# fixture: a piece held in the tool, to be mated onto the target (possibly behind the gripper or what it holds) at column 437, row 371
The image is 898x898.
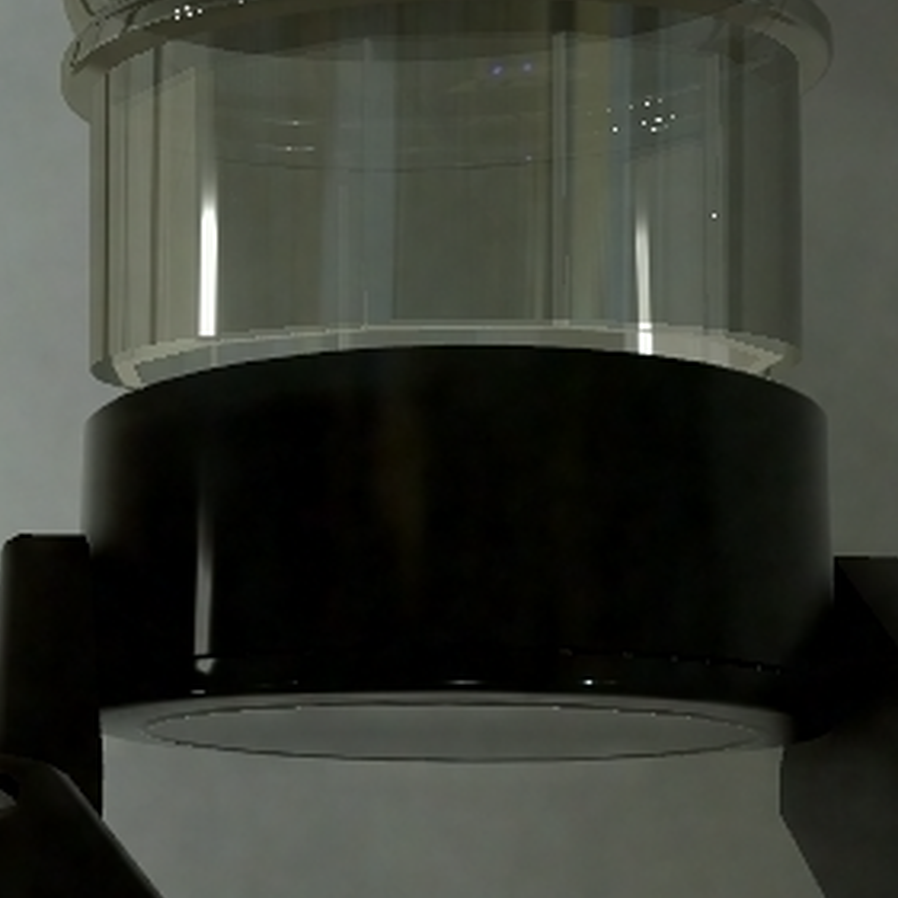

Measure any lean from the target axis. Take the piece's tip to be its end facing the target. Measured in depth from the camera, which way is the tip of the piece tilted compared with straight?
Away from the camera
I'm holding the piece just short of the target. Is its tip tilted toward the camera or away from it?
Away from the camera.
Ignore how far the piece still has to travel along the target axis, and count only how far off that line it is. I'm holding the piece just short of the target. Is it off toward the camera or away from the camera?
It's off away from the camera.
